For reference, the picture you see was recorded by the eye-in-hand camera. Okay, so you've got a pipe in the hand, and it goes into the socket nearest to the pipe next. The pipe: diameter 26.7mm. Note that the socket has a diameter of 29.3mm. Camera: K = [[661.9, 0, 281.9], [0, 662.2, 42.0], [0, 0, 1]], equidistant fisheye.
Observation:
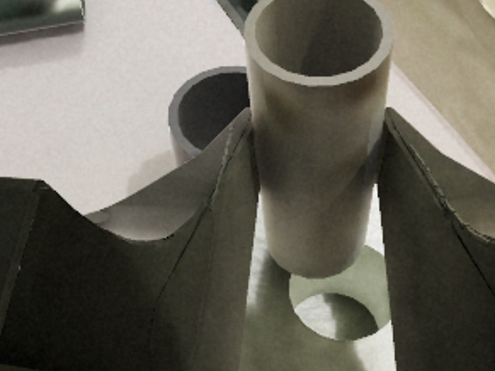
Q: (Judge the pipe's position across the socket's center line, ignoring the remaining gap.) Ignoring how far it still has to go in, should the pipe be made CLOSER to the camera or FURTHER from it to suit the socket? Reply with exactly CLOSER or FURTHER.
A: CLOSER
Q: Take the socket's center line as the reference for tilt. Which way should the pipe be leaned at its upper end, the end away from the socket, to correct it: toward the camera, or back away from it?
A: Back away from it
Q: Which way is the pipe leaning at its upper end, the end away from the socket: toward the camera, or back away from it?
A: Toward the camera
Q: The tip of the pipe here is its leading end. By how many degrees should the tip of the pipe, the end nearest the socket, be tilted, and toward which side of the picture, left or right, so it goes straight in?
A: 3.4° to the left
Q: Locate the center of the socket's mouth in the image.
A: (345, 288)
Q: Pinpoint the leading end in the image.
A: (315, 233)
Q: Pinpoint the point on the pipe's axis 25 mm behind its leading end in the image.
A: (316, 183)
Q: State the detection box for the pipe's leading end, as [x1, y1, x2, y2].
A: [265, 191, 365, 278]
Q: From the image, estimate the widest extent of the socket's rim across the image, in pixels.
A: 112
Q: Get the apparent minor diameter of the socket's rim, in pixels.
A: 99
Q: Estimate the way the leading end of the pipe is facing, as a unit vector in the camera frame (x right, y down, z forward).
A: [0.03, 0.70, 0.71]
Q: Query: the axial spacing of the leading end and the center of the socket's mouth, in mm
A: 4.3
